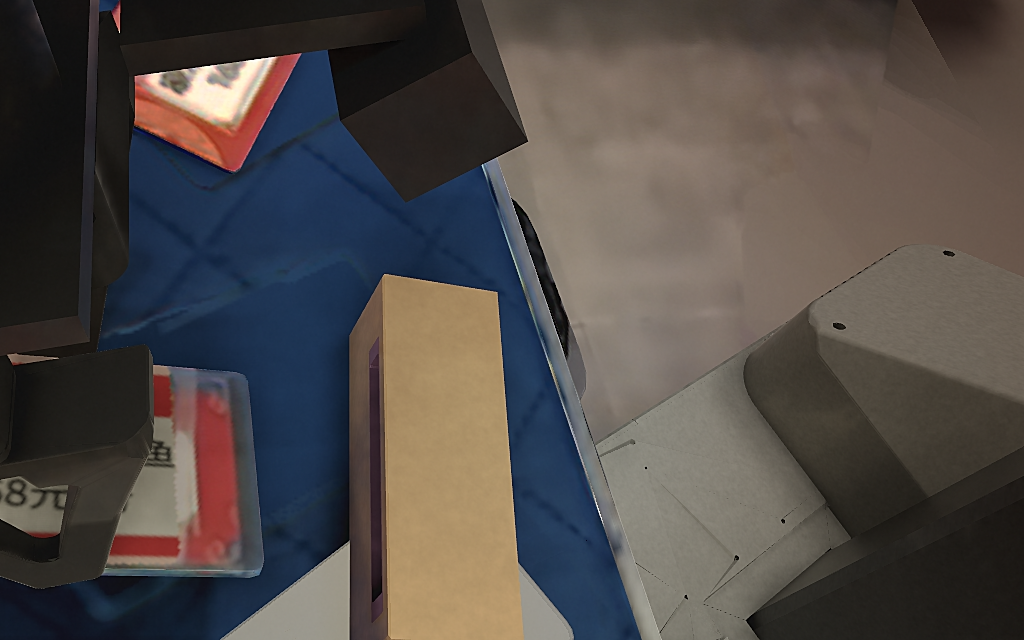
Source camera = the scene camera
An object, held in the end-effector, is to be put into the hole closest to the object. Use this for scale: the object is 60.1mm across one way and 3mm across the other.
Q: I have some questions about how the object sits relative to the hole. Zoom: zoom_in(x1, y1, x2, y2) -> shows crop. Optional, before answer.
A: zoom_in(10, 120, 530, 640)
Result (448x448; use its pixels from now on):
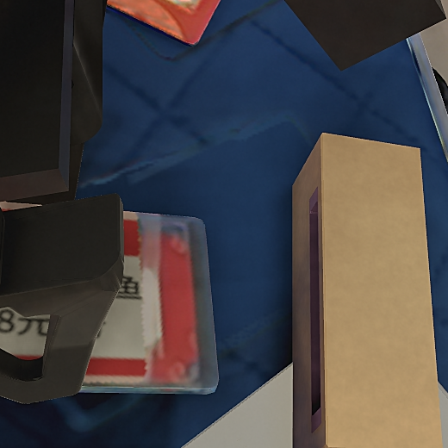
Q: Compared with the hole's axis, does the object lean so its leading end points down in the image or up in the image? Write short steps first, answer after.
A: Leading end at [210, 300]
20 mm back along its center line: [138, 296]
If it were straight, that would be at [138, 293]
The difference has a component of 3.0 px down in the image
At about 3.65 px/mm, that's 3.0 / 3.65 = 0.8 mm
Its tail end leans asin(0.8 / 20) = 2° that way, so its leading end points up in the image
=> up
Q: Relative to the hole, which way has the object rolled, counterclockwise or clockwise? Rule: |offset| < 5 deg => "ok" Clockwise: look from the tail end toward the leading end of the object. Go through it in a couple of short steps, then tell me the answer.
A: Across its leading end, its midline runs from [203, 222] to [218, 389]
Matched to the hole, that would run from [209, 210] to [212, 400]
So it's rolled about 13° counterclockwise
=> counterclockwise
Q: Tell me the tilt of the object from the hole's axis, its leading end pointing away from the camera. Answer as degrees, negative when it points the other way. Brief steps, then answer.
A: If it were straight, the object would be seen about 80° from end-on
It's seen about 77° from end-on
Its tail end leans 80 - 77 = 3° towards the camera, so its leading end points away from the camera
=> 3
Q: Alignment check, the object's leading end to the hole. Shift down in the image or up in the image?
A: up
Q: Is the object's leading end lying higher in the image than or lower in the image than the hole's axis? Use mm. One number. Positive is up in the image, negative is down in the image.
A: -2.1
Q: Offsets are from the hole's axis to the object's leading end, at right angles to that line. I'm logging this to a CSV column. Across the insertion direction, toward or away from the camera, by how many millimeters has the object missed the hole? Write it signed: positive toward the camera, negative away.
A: -2.5
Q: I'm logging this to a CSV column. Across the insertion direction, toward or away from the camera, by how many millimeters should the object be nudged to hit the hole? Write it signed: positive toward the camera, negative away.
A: 2.5
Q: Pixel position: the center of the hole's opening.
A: [314, 303]
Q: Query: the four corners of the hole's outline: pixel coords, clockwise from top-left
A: [317, 199], [320, 407], [311, 416], [309, 212]
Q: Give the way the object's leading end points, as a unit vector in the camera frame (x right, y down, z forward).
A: [0.91, 0.11, 0.41]
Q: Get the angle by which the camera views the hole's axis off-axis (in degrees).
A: 74 deg
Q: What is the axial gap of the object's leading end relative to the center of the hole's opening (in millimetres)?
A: 29.8 mm
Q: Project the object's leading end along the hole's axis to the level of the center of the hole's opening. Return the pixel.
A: [311, 310]
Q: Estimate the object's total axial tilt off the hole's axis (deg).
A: 4 deg
